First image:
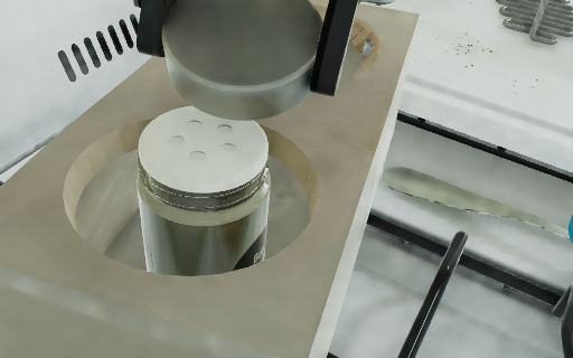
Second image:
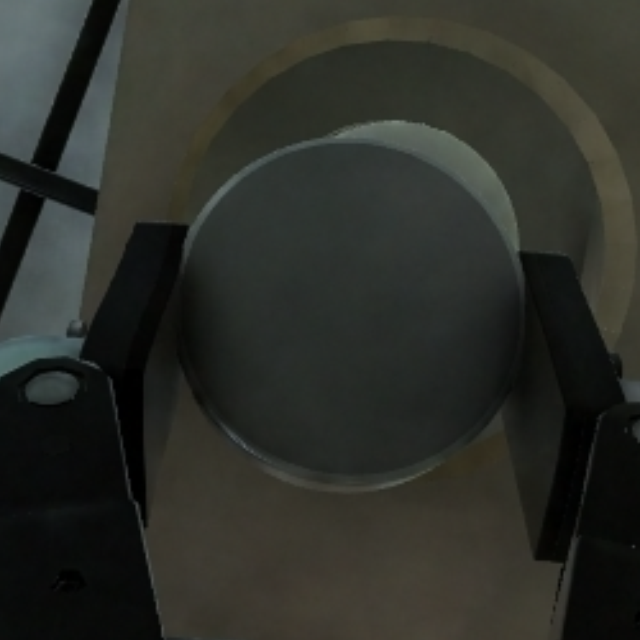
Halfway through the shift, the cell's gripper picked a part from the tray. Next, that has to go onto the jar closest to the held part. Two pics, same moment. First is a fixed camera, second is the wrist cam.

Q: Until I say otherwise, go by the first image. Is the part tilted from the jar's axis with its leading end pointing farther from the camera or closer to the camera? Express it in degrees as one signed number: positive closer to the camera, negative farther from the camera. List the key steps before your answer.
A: Leading end at (245, 61)
10 mm back along its center line: (244, 36)
If it were straight, that would be at (246, 30)
The difference has a component of 4.7 px closer to the camera
At about 1.67 px/mm, that's 4.7 / 1.67 = 2.8 mm
Its back end leans asin(2.8 / 10) = 16° that way, so its leading end points farther from the camera
=> -16
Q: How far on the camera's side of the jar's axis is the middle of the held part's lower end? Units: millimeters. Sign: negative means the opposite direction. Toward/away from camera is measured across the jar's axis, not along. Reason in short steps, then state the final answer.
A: Leading end at (245, 61), jar at (204, 139)
Gap along the axis ≈ 22.6 mm
Pushed straight on, it lands at (242, 124)
Its miss has a component of 15.5 px farther from the camera
Scale that way ≈ 1.91 px/mm
Offset = 15.5 / 1.91 = 8.1 mm
=> -8.1
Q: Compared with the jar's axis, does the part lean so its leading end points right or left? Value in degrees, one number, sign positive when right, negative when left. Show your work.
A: Leading end at (245, 61)
10 mm back along its center line: (244, 36)
If it were straight, that would be at (246, 30)
The difference has a component of 2.4 px left
At about 3.58 px/mm, that's 2.4 / 3.58 = 0.7 mm
Its back end leans asin(0.7 / 10) = 4° that way, so its leading end points right
=> 4
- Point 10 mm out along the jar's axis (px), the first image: (203, 112)
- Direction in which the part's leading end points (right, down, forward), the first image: [-0.03, 0.54, 0.84]
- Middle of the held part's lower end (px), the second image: (343, 325)
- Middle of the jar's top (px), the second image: (396, 246)
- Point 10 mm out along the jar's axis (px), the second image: (404, 246)
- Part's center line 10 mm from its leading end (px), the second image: (349, 307)
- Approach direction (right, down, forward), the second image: [-0.05, -0.02, 1.00]
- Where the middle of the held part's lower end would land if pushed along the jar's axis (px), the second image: (333, 314)
